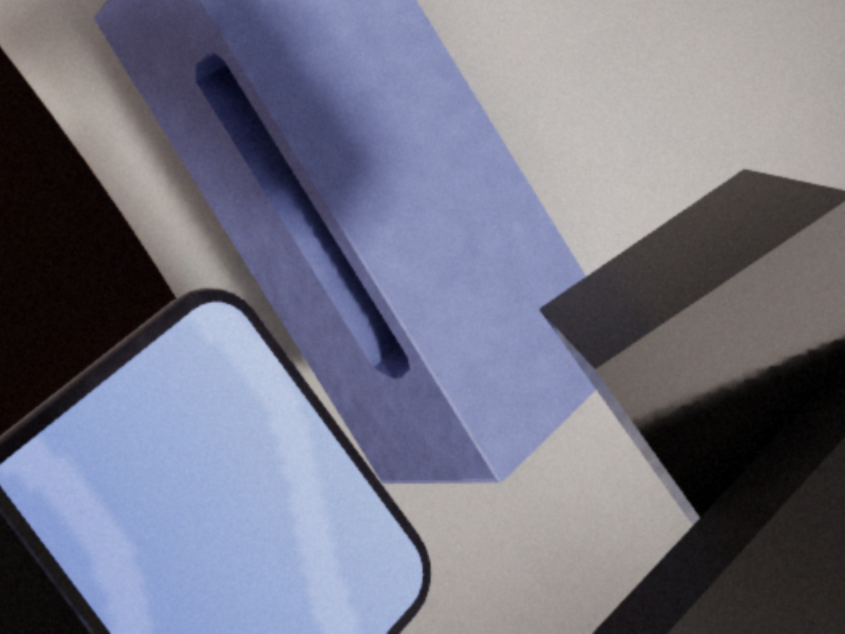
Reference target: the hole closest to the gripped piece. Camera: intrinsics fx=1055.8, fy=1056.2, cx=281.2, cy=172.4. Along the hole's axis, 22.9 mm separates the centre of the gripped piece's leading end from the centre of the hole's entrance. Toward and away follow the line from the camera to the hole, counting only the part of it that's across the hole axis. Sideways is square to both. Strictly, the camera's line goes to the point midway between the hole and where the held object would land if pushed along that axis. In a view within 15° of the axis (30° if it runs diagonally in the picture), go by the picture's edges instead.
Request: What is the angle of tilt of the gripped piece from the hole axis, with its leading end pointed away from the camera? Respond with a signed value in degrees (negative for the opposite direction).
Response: -4

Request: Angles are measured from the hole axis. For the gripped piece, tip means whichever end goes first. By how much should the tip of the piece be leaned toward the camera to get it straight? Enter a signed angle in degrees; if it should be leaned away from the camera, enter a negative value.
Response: -4°

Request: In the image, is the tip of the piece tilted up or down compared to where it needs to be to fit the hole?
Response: up

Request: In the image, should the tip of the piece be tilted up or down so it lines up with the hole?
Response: down

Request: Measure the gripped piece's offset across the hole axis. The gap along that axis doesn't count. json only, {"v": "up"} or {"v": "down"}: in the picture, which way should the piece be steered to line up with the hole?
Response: {"v": "up"}

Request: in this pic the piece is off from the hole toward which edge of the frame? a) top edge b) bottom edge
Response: b

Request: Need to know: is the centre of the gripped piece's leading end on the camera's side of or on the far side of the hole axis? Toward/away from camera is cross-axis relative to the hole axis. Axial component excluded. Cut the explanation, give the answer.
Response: Camera's side

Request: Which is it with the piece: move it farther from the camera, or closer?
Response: Move it farther from the camera, 4.9 mm.
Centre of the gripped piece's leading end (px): x=333, y=422
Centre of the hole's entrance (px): x=300, y=218
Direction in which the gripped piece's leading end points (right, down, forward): [0.71, -0.53, 0.46]
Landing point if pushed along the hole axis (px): x=416, y=353
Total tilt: 5°
